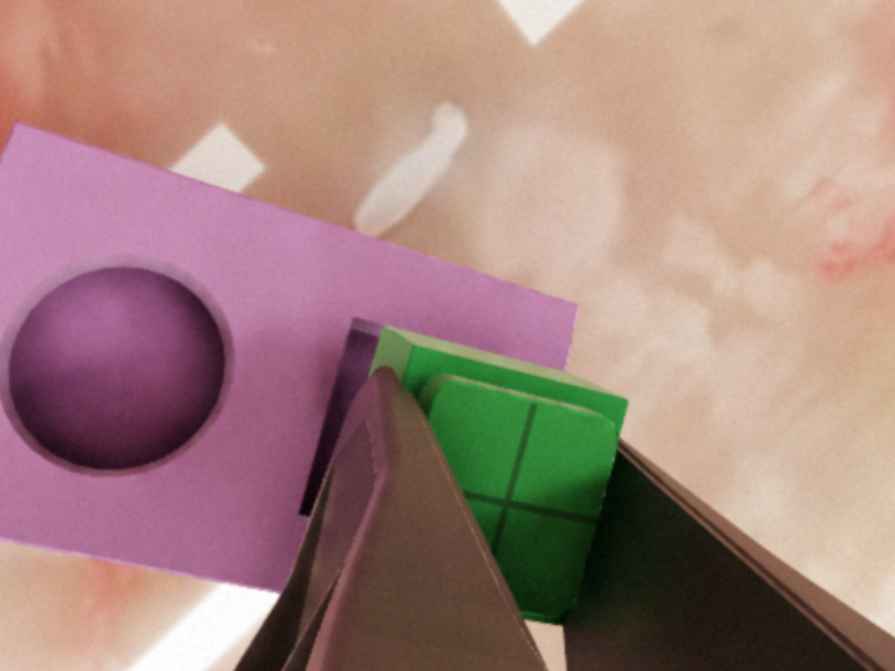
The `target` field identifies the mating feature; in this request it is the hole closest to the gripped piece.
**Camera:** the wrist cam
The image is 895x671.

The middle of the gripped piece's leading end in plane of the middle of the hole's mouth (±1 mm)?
No
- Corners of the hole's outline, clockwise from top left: [352, 316], [529, 368], [487, 563], [296, 521]
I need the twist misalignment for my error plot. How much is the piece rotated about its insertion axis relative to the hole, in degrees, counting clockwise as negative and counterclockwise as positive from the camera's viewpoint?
2°
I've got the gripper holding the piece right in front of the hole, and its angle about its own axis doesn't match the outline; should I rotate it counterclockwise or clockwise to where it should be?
Rotate it 2° clockwise.
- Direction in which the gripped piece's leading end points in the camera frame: [-0.29, -0.03, 0.96]
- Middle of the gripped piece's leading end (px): [452, 451]
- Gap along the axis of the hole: 12 mm
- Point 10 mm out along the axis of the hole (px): [441, 442]
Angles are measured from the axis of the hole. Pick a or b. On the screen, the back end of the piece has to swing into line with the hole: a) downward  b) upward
b
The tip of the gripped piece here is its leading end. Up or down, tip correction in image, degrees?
Down 13°
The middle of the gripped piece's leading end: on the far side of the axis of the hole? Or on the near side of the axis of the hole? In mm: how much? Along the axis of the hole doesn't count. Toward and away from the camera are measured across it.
2 mm to the far side
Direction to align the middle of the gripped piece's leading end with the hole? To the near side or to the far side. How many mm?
2 mm to the near side
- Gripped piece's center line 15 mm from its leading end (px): [484, 481]
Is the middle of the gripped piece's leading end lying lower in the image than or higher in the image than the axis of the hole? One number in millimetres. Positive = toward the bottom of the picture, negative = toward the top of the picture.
+1
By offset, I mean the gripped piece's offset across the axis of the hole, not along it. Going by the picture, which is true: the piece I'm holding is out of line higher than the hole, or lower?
lower
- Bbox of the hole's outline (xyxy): [296, 316, 529, 563]
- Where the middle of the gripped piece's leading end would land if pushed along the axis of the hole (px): [428, 447]
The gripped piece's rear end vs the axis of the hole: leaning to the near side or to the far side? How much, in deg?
2° to the near side
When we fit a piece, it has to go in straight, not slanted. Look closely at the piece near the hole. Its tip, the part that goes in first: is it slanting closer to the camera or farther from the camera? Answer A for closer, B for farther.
B
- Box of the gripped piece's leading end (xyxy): [322, 324, 572, 571]
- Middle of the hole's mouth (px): [420, 440]
